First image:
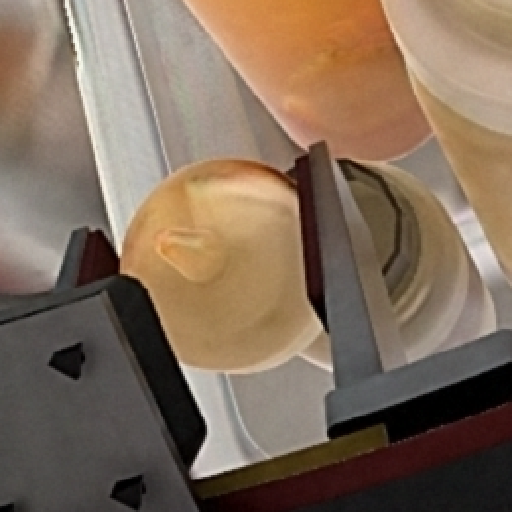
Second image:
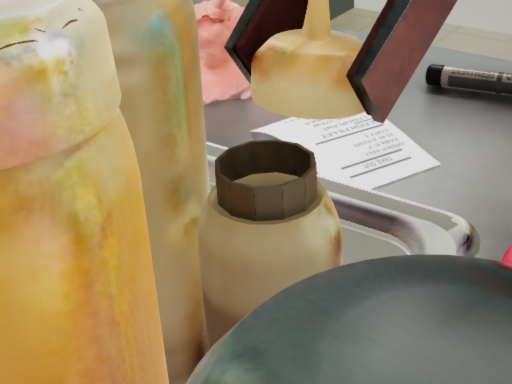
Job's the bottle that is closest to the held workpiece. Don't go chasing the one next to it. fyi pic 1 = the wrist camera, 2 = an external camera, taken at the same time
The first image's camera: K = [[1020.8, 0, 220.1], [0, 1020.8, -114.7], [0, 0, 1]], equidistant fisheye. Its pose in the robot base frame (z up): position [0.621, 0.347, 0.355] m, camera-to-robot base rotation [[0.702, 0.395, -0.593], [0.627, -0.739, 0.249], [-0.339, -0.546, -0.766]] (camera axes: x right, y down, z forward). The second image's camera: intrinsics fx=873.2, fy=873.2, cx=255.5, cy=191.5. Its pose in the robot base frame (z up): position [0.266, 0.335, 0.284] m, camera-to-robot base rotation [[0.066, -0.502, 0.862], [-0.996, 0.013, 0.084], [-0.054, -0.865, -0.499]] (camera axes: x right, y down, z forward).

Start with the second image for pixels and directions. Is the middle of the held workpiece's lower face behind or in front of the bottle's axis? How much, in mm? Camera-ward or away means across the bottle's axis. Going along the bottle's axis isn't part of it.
0 mm

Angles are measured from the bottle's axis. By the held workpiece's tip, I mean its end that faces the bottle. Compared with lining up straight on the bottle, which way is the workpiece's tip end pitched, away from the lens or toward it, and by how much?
Toward the lens, 4°

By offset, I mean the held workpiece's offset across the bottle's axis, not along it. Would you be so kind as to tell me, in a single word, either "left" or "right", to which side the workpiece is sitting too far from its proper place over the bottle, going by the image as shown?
right

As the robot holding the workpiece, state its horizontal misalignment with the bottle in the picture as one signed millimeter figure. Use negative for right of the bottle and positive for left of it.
-17 mm
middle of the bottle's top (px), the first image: (322, 232)
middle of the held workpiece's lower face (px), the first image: (241, 271)
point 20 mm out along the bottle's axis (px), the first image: (298, 208)
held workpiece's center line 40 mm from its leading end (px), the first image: (164, 241)
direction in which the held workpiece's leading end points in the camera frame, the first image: [0.34, 0.46, 0.82]
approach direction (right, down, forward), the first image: [0.34, 0.55, 0.77]
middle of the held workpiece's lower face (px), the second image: (312, 97)
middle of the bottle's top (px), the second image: (265, 162)
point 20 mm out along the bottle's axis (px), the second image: (262, 110)
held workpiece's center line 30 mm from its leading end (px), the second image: (317, 10)
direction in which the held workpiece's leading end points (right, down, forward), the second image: [-0.03, 0.89, 0.45]
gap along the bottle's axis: 24 mm
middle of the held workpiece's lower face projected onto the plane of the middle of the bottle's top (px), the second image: (314, 160)
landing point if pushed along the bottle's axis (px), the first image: (276, 294)

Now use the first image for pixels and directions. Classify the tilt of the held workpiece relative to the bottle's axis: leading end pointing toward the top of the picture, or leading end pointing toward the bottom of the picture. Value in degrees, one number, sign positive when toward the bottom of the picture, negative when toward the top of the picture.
-6
